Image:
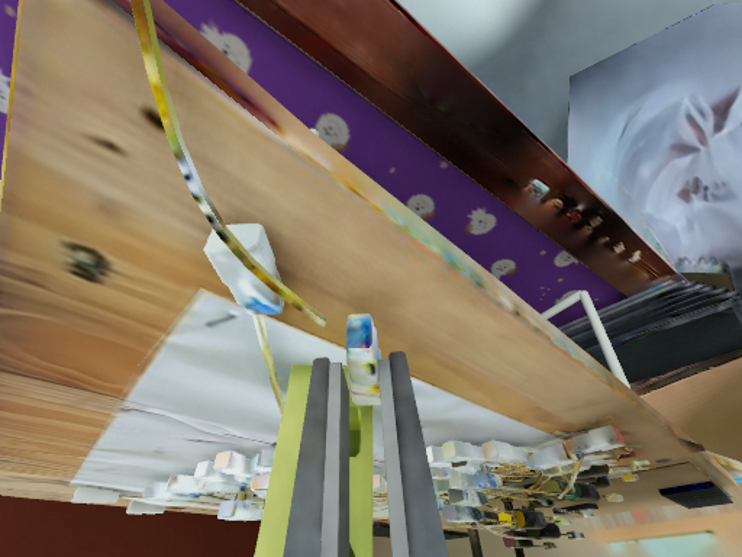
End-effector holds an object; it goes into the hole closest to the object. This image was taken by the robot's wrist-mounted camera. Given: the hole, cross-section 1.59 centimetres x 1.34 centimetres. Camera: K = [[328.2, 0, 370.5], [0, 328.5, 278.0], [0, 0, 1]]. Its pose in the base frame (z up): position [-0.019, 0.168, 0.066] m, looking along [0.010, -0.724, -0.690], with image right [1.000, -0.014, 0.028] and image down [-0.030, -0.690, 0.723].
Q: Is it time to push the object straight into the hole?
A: No. Swing the object's tail end 3° right, pivoting on its leading end. Move the object 10 mm left and 4 mm towards the camera. Then guide it straight in.

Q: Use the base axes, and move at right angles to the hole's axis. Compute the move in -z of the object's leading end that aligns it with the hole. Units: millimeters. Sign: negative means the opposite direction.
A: -6

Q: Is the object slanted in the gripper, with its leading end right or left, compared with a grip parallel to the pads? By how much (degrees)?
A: Left, 1°

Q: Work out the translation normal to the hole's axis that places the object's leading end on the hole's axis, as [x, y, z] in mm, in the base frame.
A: [-9.7, 0.1, 5.6]

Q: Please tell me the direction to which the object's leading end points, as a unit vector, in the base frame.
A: [0.05, -1.00, -0.01]

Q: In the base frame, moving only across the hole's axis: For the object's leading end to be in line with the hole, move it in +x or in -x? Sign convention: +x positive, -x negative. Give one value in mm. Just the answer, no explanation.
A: -10
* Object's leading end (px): [368, 387]
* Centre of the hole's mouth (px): [340, 430]
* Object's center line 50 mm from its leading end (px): [350, 273]
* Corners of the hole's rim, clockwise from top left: [323, 406], [361, 407], [359, 456], [317, 456]
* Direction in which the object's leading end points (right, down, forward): [0.07, 0.68, 0.73]
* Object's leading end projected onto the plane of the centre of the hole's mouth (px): [369, 412]
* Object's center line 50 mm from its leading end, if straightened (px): [364, 270]
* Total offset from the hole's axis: 11 mm
